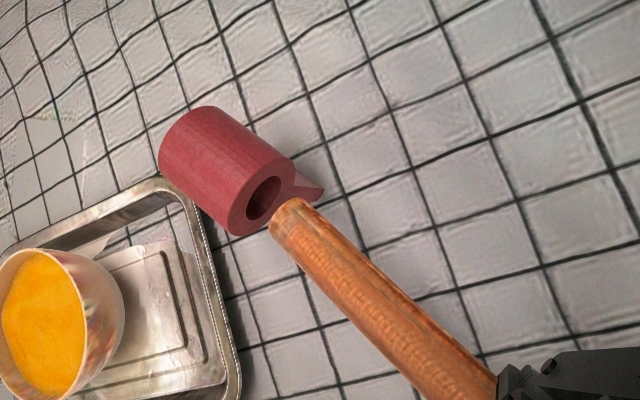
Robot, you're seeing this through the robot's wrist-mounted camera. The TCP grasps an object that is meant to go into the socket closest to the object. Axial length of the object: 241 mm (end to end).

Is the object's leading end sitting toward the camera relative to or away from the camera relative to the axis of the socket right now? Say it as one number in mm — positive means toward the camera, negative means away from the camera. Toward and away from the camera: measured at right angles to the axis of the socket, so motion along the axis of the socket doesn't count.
0.0

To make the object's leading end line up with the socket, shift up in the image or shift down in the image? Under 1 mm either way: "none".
none

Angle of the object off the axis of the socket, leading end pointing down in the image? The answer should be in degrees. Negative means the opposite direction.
-5

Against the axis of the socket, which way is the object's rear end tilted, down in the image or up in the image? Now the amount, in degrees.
5° down

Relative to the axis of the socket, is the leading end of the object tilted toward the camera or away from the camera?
away

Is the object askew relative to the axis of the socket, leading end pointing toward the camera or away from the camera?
away
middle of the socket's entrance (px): [263, 198]
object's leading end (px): [285, 215]
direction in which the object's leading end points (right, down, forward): [-0.67, -0.60, 0.44]
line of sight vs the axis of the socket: 64°
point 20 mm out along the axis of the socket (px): [292, 220]
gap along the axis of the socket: 15.5 mm
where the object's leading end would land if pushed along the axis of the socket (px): [263, 198]
